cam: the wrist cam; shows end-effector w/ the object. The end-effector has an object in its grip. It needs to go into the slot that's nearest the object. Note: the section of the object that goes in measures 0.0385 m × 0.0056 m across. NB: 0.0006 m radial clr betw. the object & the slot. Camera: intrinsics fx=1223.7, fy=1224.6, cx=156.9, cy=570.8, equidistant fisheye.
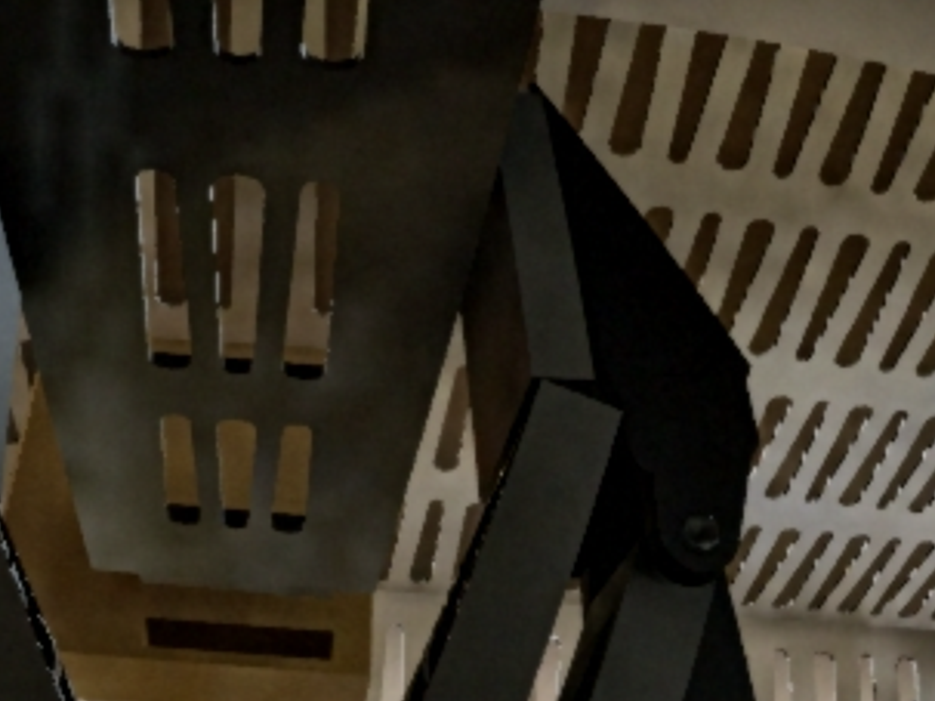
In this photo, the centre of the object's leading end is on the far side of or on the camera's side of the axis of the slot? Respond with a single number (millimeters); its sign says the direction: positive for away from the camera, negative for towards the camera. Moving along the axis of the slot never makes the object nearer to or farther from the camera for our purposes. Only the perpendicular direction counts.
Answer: 5.0
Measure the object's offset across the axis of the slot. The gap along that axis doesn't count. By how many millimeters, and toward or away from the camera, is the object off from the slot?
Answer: 5.0 mm away from the camera.
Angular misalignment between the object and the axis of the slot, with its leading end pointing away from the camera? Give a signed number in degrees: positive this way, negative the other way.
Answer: 11
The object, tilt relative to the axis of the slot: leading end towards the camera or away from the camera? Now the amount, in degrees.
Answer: Away, 11°
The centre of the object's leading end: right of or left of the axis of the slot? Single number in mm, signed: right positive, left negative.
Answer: -0.4
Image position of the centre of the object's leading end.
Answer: (237, 577)
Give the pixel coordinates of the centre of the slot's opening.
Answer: (238, 638)
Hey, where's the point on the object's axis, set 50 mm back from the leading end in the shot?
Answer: (239, 463)
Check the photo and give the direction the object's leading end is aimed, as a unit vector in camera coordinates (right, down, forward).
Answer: [0.05, 0.37, 0.93]
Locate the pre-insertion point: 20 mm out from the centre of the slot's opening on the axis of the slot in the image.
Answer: (239, 587)
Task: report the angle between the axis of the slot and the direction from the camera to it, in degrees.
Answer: 30°
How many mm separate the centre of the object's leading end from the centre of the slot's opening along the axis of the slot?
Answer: 15.7 mm
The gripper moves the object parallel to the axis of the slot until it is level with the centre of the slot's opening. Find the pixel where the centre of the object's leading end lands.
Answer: (236, 618)
